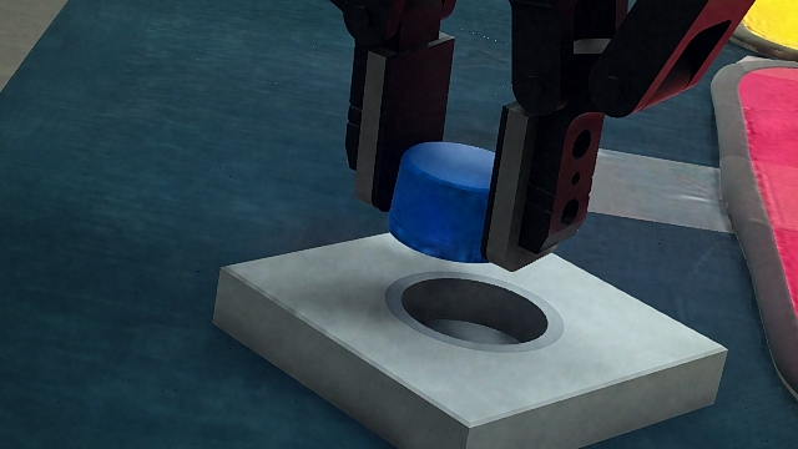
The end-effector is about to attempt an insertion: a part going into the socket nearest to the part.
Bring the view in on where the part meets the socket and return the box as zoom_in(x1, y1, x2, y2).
zoom_in(320, 69, 700, 449)
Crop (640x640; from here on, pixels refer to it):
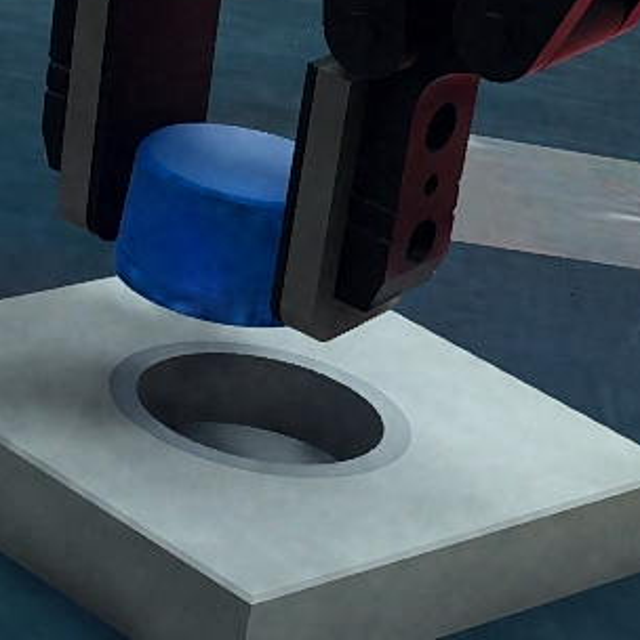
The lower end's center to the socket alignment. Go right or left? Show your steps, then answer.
Lower end at (223, 283), socket at (260, 406)
Gap along the axis ≈ 12.4 mm
Pushed straight in, it lands at (207, 368)
Its miss has a component of 59.6 px left
Scale that way ≈ 7.62 px/mm
Offset = 59.6 / 7.62 = 7.8 mm
Answer: right
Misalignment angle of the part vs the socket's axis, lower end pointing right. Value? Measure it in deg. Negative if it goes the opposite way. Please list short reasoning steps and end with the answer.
Lower end at (223, 283)
10 mm back along its center line: (237, 213)
If it were straight, that would be at (237, 213)
The difference has a component of 0.6 px right
At about 7.69 px/mm, that's 0.6 / 7.69 = 0.1 mm
Its back end leans asin(0.1 / 10) = 1° that way, so its lower end points left
Answer: -1
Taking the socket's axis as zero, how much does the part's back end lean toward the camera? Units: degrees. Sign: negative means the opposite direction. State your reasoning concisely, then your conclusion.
If it were straight, the part would be seen about 68° from end-on
It's seen about 68° from end-on
Its back end leans 68 - 68 = 0°
Answer: 0
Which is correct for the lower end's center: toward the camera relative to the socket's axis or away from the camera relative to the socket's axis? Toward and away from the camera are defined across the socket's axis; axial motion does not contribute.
away
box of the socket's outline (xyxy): [136, 352, 384, 464]
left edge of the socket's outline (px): (135, 382)
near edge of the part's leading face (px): (214, 326)
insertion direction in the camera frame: [-0.17, 0.91, 0.37]
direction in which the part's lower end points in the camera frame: [-0.18, 0.91, 0.37]
